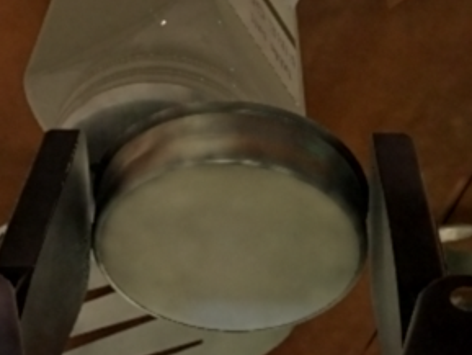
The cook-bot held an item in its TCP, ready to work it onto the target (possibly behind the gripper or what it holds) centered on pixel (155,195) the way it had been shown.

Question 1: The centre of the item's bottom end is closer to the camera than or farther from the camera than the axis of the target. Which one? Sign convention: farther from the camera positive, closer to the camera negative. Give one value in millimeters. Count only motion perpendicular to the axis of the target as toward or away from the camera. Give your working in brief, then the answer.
Leading end at [230, 198], target at [155, 195]
Gap along the axis ≈ 6.8 mm
Pushed straight on, it lands at [231, 172]
Its miss has a component of 29.3 px closer to the camera
Scale that way ≈ 4.73 px/mm
Offset = 29.3 / 4.73 = 6.2 mm
=> -6.2
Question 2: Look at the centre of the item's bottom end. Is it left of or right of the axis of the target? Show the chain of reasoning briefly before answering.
Leading end at [230, 198], target at [155, 195]
Gap along the axis ≈ 6.8 mm
Pushed straight on, it lands at [231, 172]
Its miss has a component of 73.6 px right
Scale that way ≈ 5.91 px/mm
Offset = 73.6 / 5.91 = 12.5 mm
=> right
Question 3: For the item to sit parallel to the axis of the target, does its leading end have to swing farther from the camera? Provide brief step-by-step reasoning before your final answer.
If it were straight, the item would be seen about 39° from end-on
It's seen about 49° from end-on
Its back end leans 49 - 39 = 10° farther from the camera, so its leading end points closer to the camera
=> yes
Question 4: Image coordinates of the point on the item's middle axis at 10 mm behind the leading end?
[228, 247]
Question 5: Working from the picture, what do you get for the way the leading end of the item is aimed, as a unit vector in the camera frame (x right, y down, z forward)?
[0.06, -0.63, 0.78]
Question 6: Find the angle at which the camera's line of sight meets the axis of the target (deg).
39
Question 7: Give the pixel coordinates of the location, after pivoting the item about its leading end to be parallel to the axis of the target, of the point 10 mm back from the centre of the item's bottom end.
[228, 239]
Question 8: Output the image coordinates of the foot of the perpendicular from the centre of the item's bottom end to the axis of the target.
[151, 221]
